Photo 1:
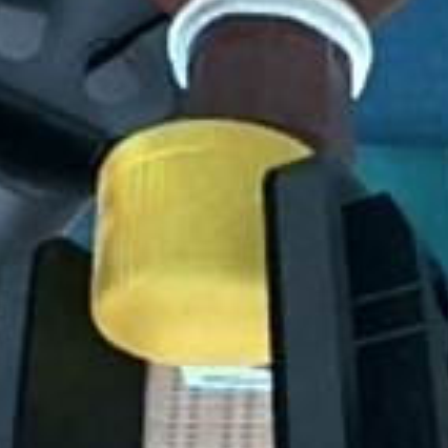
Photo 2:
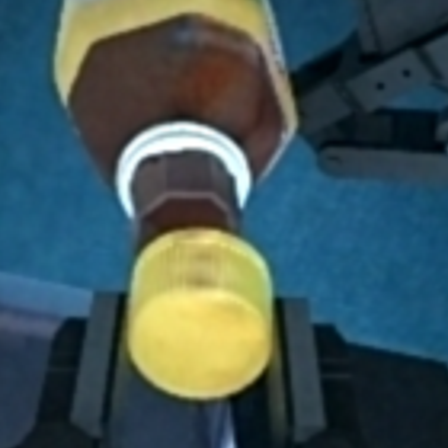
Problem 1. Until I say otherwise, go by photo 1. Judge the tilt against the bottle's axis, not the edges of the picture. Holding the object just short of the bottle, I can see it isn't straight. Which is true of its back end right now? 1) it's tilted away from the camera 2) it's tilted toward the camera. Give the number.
2
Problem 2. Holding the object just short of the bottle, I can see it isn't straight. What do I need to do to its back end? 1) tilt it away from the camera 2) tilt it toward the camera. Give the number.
1
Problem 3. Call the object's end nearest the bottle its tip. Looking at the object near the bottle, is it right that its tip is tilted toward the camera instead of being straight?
No
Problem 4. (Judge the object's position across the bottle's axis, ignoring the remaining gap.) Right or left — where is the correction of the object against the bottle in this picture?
Right
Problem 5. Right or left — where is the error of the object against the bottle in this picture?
Left
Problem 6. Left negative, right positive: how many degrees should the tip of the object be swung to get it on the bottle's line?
5°
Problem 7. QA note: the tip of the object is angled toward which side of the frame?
Left
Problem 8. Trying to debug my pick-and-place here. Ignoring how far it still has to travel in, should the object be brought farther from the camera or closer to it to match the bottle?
Farther
